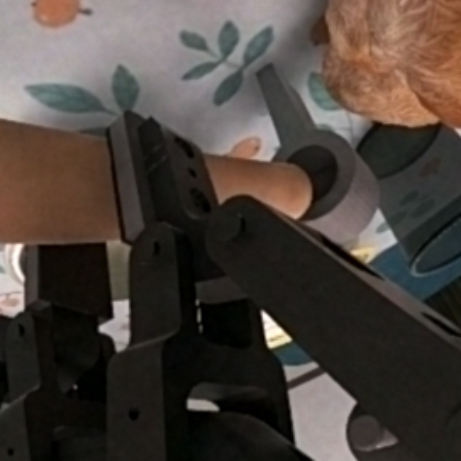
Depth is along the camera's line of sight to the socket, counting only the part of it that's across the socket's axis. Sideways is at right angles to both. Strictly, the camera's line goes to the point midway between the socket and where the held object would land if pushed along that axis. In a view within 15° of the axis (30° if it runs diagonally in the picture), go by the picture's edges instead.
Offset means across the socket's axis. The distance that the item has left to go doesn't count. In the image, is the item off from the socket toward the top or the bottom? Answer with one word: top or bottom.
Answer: bottom
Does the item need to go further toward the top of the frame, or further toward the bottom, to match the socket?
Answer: Further toward the top
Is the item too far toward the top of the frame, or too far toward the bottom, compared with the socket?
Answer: Too far toward the bottom
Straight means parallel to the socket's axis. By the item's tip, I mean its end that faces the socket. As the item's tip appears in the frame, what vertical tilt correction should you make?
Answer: Tip tilted down
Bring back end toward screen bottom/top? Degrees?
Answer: Toward screen top, 12.6°
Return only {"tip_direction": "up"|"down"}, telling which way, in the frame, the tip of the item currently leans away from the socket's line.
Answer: {"tip_direction": "up"}
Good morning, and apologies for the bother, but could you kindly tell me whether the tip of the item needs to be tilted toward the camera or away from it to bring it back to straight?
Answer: Toward
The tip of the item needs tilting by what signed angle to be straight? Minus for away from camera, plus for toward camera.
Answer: +16.6°
